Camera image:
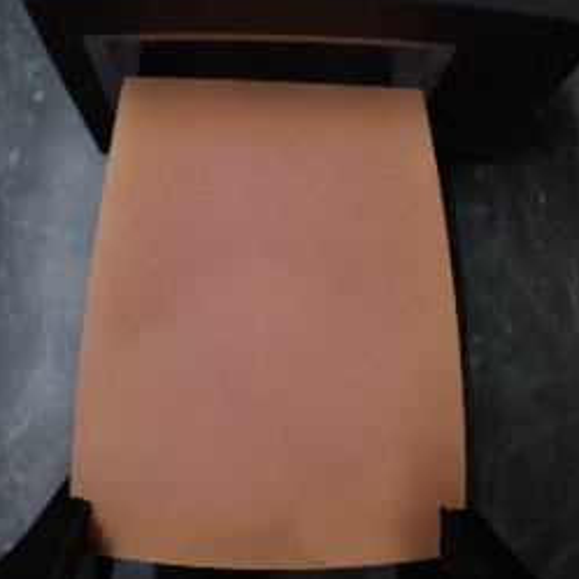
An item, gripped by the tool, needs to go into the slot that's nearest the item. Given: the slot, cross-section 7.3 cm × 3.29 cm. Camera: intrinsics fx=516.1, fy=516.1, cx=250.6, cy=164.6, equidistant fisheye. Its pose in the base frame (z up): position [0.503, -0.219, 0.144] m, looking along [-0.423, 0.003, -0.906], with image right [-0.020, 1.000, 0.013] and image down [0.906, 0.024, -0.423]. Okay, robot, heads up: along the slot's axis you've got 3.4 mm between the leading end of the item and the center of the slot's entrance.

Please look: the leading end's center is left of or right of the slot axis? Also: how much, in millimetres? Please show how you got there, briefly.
Leading end at (271, 116), slot at (268, 83)
Gap along the axis ≈ 3.4 mm
Pushed straight in, it lands at (271, 105)
Its miss has a component of 3.1 px right
Scale that way ≈ 4.05 px/mm
Offset = 3.1 / 4.05 = 0.8 mm
So: Right, 0.8 mm

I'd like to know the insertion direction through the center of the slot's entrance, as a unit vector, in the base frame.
[-1.00, 0.00, 0.00]

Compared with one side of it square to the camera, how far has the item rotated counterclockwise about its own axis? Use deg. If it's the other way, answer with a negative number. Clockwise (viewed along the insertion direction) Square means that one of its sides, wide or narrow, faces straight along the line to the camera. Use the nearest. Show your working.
Across its leading end, its midline runs from (134, 113) to (405, 122)
Square to the camera, that would run from (135, 116) to (406, 119)
So it's rolled about 3° clockwise
So: -3

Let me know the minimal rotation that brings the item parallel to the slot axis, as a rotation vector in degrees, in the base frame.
[0, 4, 0]

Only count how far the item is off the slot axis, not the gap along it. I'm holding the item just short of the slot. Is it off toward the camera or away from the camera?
It's off away from the camera.

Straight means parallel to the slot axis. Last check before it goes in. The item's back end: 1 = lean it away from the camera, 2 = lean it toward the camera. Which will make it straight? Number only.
1

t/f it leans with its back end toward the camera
true

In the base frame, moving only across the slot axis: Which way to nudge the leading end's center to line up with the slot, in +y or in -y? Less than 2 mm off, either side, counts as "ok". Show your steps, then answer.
Move right ≈ -0.8 mm, along [0.00, 1.00, 0.04]
Move away from the camera ≈ -10.0 mm, along [0.00, 0.04, -1.00]
y: -0.8 × 1.0 + -10.0 × 0.04 = -1.2 mm
So: ok

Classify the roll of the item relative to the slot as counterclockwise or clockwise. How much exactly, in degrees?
0°

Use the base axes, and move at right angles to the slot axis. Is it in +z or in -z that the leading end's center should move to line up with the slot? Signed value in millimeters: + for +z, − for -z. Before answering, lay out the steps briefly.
Move right ≈ -0.8 mm, along [0.00, 1.00, 0.04]
Move away from the camera ≈ -10.0 mm, along [0.00, 0.04, -1.00]
z: -0.8 × 0.04 + -10.0 × -1.0 = 10.0 mm
So: +10.0

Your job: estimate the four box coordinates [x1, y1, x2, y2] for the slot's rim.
[103, 40, 435, 122]

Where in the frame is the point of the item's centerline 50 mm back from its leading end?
(268, 315)

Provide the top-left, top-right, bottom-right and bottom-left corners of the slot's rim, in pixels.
(103, 40), (435, 49), (398, 122), (131, 115)

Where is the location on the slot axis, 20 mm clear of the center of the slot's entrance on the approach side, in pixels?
(267, 158)

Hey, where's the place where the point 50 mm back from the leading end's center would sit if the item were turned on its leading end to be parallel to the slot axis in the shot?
(269, 317)

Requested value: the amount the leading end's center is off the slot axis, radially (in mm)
10.0 mm
